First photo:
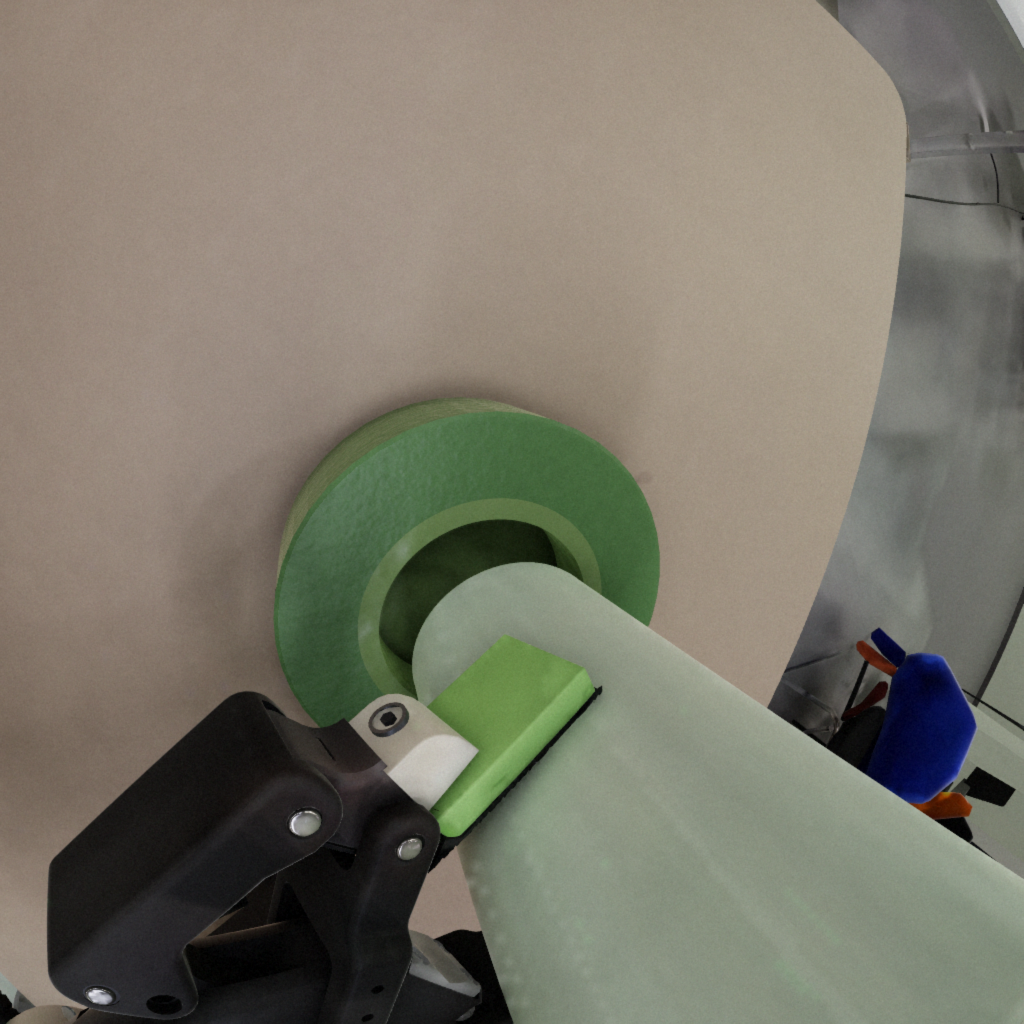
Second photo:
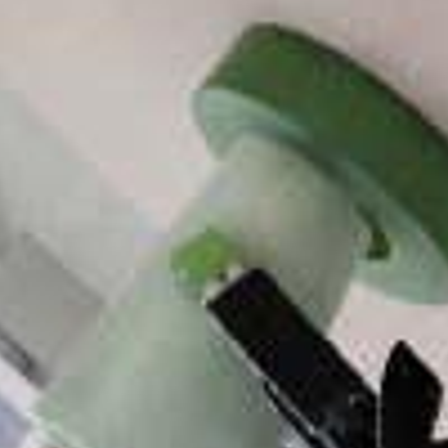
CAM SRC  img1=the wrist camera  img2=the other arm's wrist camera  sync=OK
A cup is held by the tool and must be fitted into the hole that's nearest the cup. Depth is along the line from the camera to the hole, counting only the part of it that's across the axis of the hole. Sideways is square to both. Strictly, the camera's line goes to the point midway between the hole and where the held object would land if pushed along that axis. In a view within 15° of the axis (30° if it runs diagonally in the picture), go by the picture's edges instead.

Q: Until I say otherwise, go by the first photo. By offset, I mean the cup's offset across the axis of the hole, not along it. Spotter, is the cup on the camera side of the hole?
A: No
